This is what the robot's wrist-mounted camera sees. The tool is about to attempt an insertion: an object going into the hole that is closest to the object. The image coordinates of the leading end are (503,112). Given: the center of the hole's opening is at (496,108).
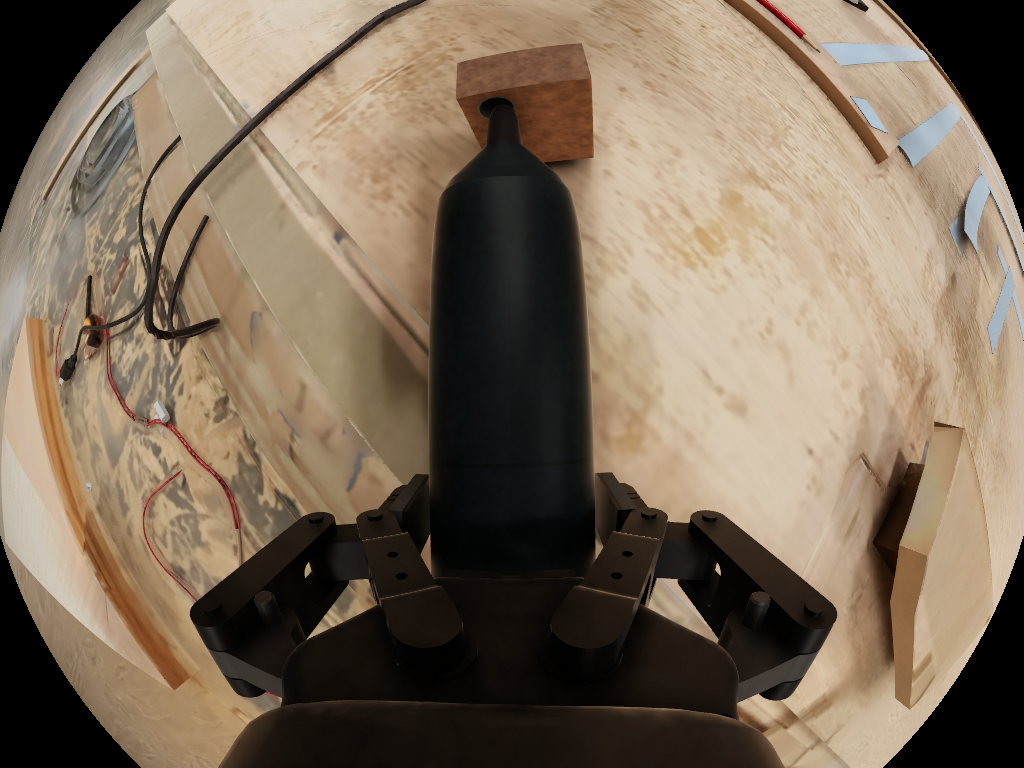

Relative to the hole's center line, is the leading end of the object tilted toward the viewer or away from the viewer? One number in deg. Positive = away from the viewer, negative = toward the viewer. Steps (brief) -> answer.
If it were straight, the object would be seen about 46° from end-on
It's seen about 42° from end-on
Its back end leans 46 - 42 = 4° toward the viewer, so its leading end points away from the viewer
So: 4
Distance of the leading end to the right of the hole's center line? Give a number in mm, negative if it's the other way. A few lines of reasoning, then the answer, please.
Leading end at (503,112), hole at (496,108)
Gap along the axis ≈ 2.1 mm
Pushed straight in, it lands at (503,109)
Its miss has a component of 6.5 px to the right
Scale that way ≈ 2.32 px/mm
Offset = 6.5 / 2.32 = 2.8 mm
So: 2.8
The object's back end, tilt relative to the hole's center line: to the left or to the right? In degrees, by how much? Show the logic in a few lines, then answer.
Leading end at (503,112)
50 mm back along its center line: (505,200)
If it were straight, that would be at (508,205)
The difference has a component of 3.4 px to the left
At about 2.7 px/mm, that's 3.4 / 2.7 = 1.3 mm
Its back end leans asin(1.3 / 50) = 1° that way, so its leading end points to the right
So: Left, 1°
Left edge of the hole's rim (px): (479,109)
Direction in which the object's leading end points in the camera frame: [-0.02, -0.99, 0.11]
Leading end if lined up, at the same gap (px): (496,111)
